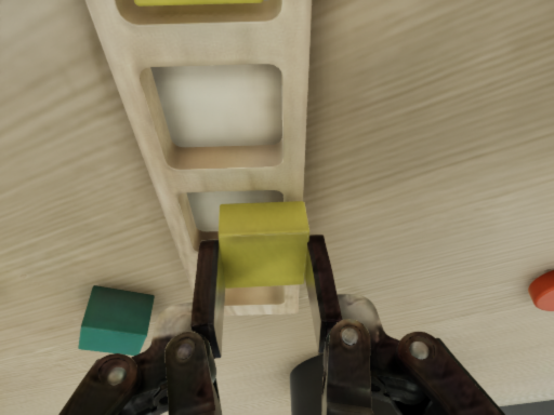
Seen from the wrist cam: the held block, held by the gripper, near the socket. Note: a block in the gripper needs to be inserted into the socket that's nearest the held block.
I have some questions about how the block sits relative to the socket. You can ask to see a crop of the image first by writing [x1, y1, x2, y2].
[120, 100, 420, 400]
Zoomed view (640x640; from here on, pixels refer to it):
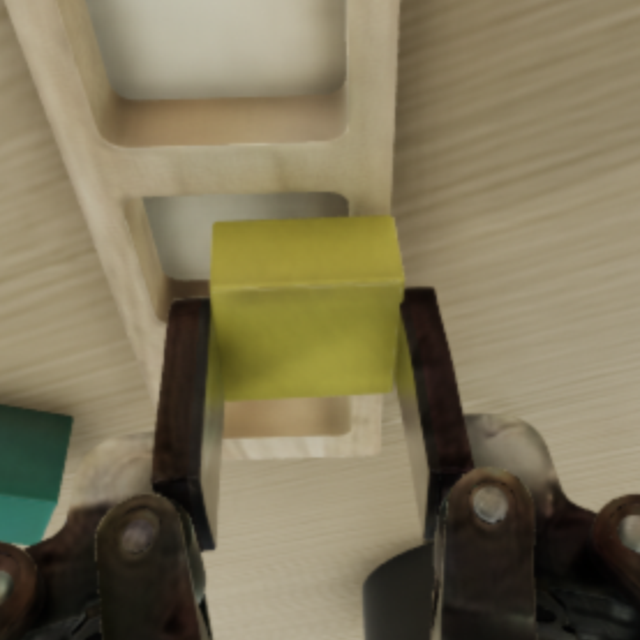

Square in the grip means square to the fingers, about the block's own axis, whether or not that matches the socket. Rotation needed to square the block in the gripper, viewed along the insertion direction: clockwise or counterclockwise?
Counterclockwise

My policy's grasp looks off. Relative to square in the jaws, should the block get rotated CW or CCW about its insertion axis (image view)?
CCW

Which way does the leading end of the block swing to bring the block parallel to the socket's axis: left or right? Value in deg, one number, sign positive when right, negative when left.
3

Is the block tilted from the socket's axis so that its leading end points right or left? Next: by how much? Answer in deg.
Left, 3°

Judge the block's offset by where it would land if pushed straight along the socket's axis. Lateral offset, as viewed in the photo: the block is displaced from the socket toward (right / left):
Right

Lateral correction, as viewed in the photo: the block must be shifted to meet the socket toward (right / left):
Left

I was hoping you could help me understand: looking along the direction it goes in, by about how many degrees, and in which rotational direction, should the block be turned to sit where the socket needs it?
2° counterclockwise

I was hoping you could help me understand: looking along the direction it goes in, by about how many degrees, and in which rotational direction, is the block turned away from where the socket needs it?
2° clockwise

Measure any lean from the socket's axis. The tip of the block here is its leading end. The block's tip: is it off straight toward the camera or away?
Away, by 7°.
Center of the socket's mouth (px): (245, 265)
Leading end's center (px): (303, 276)
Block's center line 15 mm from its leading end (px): (307, 339)
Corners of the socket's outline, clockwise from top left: (118, 198), (350, 191), (351, 321), (158, 326)
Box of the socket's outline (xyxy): [118, 191, 351, 326]
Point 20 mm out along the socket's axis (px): (240, 356)
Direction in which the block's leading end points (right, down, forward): [-0.08, -0.68, 0.73]
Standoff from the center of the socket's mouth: 0.3 cm
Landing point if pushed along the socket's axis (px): (303, 265)
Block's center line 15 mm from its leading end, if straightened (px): (303, 345)
